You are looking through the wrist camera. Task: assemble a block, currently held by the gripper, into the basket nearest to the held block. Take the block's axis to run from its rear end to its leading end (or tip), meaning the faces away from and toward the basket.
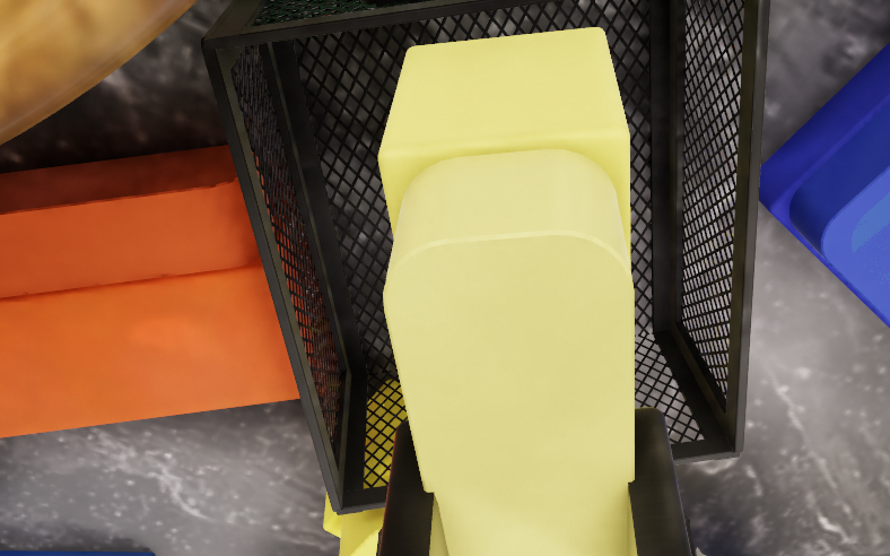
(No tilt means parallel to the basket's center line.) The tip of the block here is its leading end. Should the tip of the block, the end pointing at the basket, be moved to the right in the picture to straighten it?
No

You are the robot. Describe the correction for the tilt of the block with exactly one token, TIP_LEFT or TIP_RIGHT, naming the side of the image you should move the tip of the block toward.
TIP_LEFT

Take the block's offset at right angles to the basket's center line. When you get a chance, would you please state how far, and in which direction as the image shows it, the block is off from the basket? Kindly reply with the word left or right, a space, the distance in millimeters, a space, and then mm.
right 1.8 mm

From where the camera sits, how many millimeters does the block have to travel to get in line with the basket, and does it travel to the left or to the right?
1.8 mm, to the left

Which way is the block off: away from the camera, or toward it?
toward

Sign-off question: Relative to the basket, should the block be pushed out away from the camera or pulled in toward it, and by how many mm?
Out away from the camera, 4.7 mm

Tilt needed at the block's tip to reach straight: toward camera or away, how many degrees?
Away, 5°

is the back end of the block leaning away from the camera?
yes

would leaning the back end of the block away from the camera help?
no
